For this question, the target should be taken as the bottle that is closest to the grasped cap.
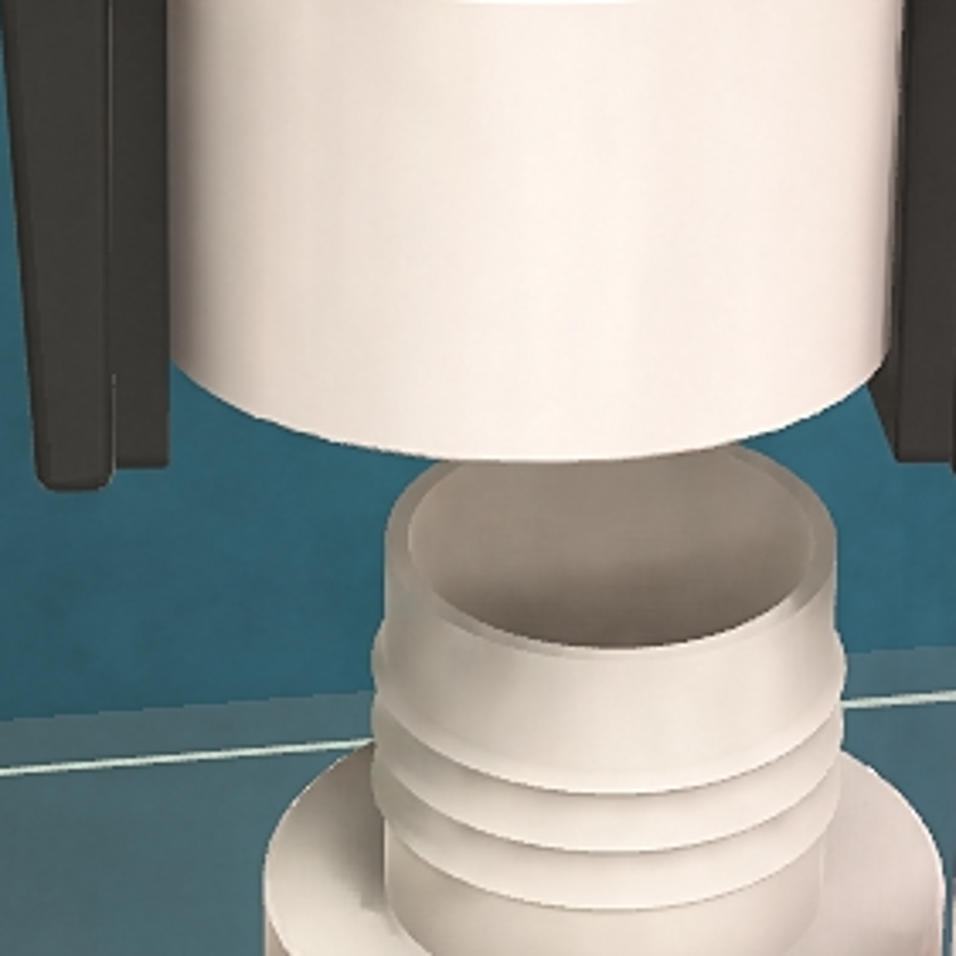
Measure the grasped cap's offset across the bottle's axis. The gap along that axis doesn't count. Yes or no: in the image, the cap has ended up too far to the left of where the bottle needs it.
Yes
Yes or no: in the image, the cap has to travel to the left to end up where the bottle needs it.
No
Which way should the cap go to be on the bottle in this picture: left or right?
right
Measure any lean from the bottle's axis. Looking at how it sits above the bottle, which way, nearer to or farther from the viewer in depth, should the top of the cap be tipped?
Toward the viewer
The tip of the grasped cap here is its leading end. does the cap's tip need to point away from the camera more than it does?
yes
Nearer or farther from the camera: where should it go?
farther
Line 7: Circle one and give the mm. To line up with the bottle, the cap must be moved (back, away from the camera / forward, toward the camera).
Back, away from the camera, 11.4 mm
